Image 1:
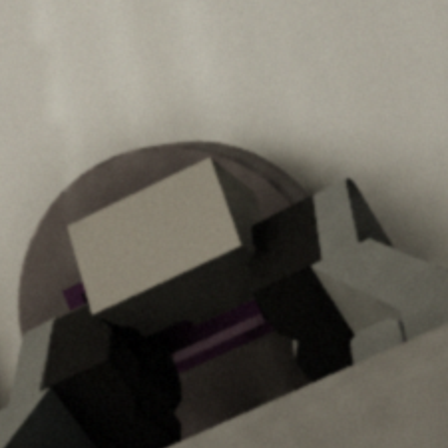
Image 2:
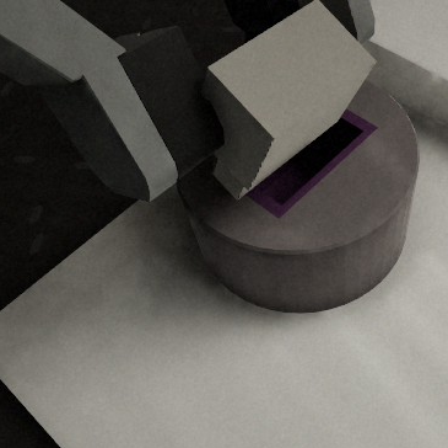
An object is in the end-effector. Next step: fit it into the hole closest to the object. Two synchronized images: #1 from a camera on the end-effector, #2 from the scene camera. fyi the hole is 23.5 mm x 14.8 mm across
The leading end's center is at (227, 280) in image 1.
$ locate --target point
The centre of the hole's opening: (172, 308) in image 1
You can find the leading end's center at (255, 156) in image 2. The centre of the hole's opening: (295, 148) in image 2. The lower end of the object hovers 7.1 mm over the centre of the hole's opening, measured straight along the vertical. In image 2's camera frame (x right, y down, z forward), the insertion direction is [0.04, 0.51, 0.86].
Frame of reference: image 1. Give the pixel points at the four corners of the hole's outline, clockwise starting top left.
(81, 294), (221, 228), (265, 322), (122, 387)
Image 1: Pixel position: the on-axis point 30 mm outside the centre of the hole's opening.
(128, 344)
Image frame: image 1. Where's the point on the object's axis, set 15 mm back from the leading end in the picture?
(185, 255)
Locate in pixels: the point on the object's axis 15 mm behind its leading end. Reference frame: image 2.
(276, 109)
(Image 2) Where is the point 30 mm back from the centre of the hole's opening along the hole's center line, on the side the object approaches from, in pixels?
(281, 6)
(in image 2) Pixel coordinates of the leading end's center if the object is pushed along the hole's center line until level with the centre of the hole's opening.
(260, 182)
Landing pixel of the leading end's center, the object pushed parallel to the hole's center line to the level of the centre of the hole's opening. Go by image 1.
(233, 273)
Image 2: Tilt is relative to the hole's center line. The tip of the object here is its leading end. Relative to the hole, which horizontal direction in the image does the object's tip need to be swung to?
Right
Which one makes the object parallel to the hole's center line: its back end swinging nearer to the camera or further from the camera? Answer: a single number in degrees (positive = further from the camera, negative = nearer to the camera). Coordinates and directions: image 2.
+15.3
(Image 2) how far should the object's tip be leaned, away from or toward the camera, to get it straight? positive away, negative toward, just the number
-15.3°
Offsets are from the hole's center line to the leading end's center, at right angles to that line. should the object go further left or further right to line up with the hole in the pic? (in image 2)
further right
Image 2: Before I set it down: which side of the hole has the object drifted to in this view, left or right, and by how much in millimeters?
Left, 7.5 millimeters
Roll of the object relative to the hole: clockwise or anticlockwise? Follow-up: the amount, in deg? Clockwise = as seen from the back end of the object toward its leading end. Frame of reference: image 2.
0.8 degrees clockwise
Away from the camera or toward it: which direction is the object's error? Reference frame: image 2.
Toward the camera.
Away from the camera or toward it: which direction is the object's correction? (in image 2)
Away from the camera.
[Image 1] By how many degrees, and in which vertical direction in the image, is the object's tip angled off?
18.9° down
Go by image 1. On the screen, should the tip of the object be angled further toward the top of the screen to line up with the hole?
Yes
